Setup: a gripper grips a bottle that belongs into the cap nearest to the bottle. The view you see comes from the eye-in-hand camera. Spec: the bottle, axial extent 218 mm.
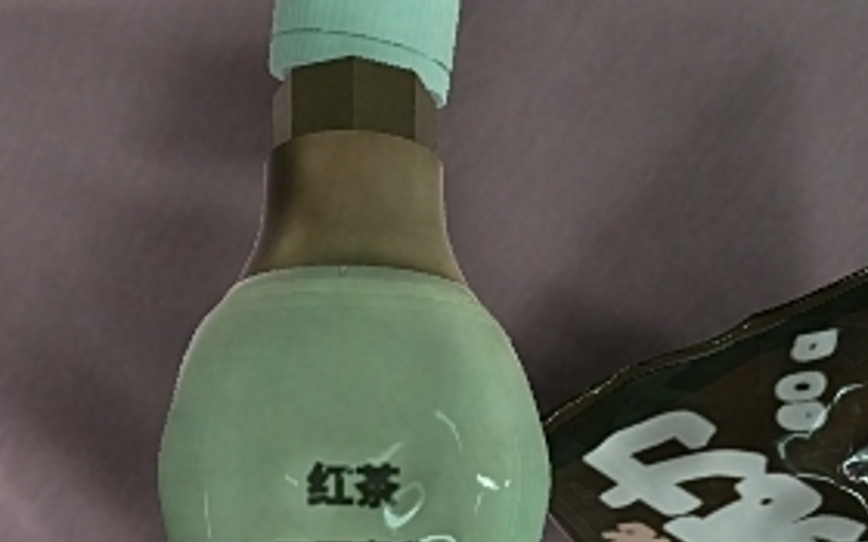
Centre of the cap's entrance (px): (358, 88)
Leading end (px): (354, 99)
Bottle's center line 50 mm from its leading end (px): (352, 421)
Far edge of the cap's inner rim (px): (356, 103)
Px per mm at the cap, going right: 5.8
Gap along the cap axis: 5 mm
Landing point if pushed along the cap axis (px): (359, 65)

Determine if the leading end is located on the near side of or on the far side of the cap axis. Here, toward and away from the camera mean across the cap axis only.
Near side

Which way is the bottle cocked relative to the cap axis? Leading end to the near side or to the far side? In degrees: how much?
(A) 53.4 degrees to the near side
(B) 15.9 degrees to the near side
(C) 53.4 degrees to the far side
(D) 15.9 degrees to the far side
D
